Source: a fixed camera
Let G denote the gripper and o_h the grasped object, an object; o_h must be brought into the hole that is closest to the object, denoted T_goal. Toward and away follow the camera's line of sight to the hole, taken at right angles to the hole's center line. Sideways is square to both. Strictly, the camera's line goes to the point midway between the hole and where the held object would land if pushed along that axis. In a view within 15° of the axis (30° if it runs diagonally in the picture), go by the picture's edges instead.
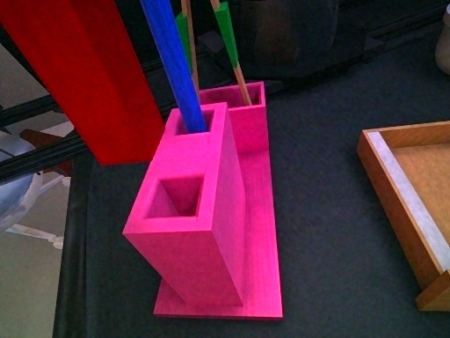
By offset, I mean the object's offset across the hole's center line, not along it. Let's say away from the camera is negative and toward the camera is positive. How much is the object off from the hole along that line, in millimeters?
+7.2 mm
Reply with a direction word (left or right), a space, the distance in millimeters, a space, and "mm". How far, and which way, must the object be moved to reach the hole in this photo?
right 3.7 mm
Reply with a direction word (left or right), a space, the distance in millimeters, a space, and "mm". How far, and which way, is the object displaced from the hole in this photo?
left 3.7 mm
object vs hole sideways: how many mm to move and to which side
3.7 mm, right
